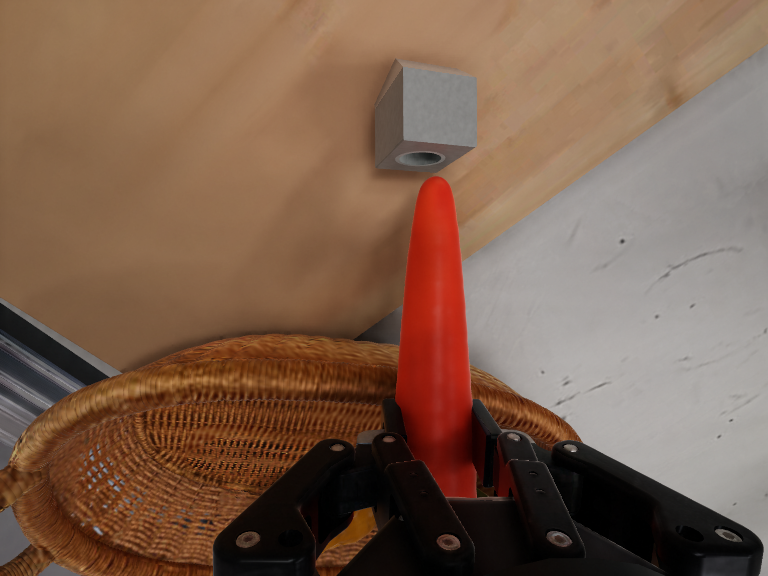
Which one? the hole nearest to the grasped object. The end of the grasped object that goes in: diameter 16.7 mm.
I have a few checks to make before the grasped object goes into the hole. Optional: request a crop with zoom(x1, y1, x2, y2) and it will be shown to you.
zoom(330, 110, 540, 320)
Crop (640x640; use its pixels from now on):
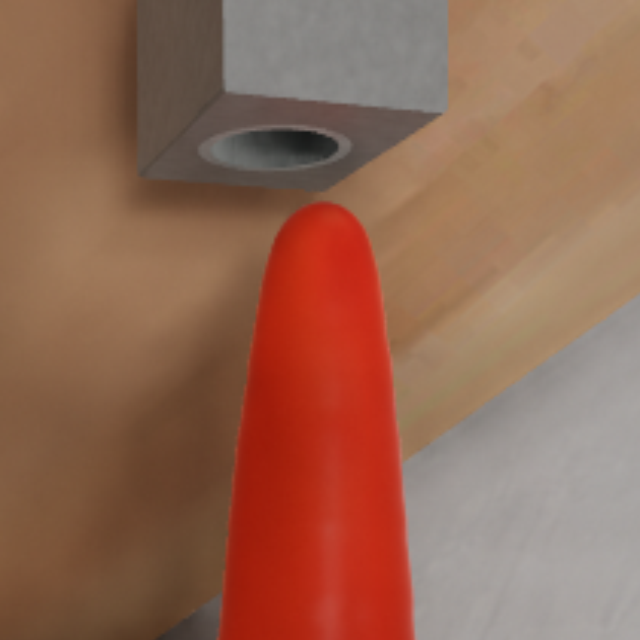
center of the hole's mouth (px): [274, 149]
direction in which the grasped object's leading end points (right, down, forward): [-0.02, -1.00, -0.02]
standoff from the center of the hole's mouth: 8.5 mm
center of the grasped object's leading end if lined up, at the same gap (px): [275, 206]
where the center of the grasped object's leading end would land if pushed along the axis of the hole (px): [320, 145]
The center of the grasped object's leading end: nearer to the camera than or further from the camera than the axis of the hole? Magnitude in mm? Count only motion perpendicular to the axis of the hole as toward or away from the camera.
nearer, 1.2 mm
